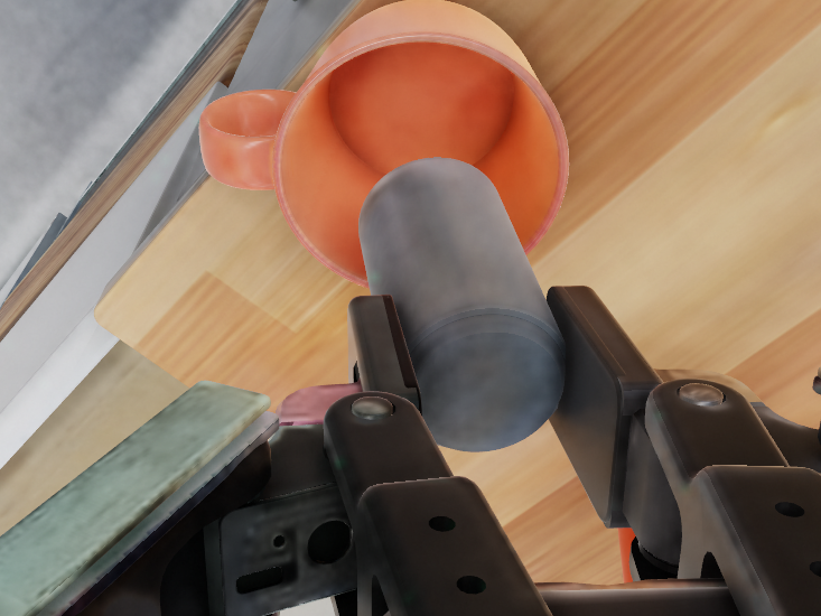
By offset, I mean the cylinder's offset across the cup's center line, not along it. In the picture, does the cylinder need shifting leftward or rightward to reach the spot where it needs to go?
It needs shifting leftward.
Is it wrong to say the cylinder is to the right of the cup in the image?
No
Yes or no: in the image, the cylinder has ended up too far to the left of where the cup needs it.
No
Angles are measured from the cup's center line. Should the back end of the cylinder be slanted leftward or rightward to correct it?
It should be slanted leftward.
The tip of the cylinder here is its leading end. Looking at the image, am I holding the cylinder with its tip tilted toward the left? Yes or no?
Yes
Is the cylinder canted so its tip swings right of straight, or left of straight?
Left
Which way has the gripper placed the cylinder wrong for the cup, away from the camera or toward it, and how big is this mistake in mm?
Away from the camera, 6 mm.
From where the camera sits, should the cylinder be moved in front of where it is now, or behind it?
in front
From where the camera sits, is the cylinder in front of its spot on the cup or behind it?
behind
